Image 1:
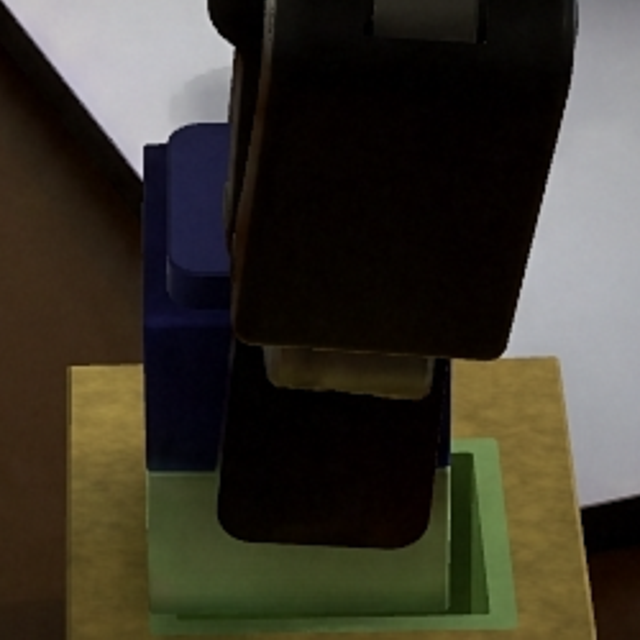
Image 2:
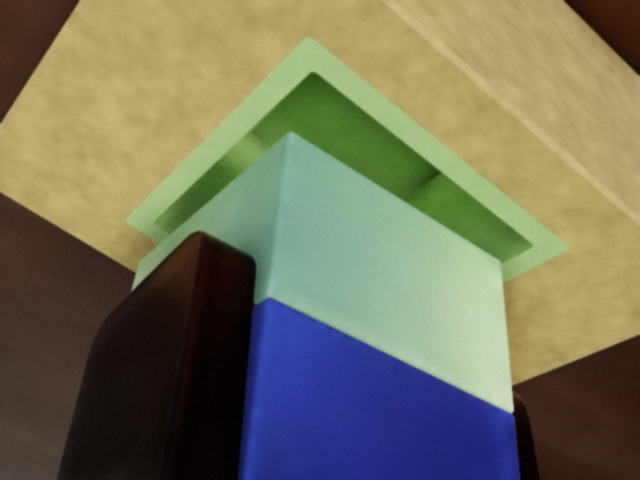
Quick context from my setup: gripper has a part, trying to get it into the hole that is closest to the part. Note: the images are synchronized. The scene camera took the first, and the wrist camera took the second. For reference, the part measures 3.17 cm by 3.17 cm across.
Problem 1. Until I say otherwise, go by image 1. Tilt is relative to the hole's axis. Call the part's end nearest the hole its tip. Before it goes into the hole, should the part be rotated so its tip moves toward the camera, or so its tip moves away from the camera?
It should be rotated so its tip moves toward the camera.
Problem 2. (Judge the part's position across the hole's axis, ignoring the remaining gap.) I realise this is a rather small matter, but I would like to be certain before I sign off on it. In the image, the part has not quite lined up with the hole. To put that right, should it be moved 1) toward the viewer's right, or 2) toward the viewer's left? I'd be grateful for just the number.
1
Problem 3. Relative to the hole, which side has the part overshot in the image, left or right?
Left
